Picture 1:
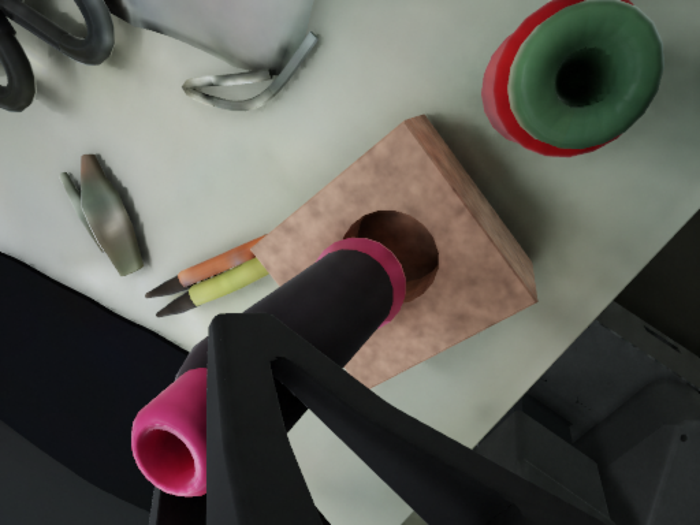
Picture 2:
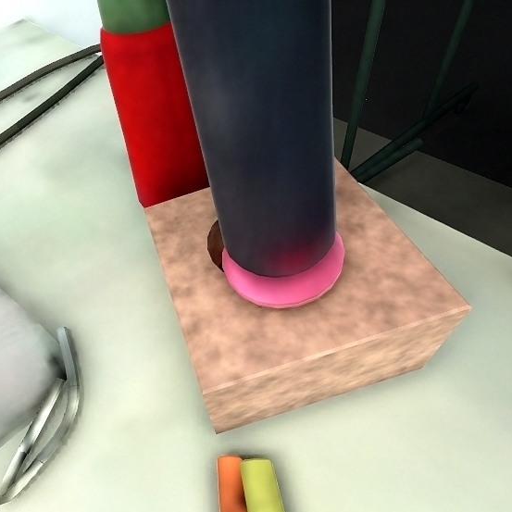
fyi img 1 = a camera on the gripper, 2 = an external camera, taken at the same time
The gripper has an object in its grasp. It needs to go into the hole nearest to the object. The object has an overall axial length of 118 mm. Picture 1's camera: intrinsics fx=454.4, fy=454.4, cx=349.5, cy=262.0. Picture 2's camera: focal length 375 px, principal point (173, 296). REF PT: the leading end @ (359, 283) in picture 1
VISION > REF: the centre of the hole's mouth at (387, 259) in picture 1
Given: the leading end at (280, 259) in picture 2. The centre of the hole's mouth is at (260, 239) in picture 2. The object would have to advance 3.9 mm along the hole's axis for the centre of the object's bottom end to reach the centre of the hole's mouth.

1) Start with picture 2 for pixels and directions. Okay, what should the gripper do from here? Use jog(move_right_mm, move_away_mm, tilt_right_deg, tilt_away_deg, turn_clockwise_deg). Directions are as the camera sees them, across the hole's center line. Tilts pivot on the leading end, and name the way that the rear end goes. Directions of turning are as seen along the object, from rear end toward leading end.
jog(-7.3, 13.3, 6, 0, 0)
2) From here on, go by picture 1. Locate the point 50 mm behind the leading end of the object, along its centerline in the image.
(309, 328)
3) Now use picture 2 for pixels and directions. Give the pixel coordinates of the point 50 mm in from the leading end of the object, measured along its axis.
(267, 128)
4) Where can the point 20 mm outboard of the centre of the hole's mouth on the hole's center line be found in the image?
(260, 198)
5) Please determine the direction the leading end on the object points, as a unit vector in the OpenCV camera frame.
[0.29, 0.56, 0.78]
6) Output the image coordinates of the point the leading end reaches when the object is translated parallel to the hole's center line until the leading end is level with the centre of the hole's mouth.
(280, 266)
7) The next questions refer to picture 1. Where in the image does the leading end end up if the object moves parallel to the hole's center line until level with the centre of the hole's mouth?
(362, 280)
